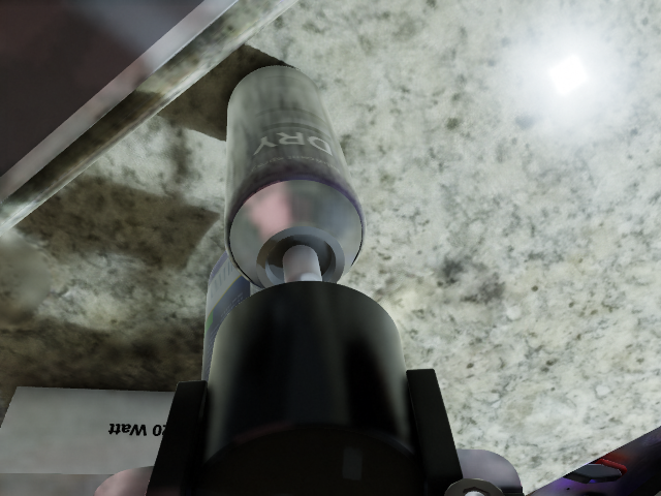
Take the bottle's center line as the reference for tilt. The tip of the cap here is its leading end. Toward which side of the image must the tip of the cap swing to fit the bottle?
Left

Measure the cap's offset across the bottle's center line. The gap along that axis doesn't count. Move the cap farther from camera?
Yes

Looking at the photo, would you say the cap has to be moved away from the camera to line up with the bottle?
Yes

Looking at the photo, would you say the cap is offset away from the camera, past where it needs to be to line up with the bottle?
No

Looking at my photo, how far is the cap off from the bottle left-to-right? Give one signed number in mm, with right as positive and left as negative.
-1.9 mm

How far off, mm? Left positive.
1.9 mm

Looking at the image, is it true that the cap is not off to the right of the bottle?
Yes
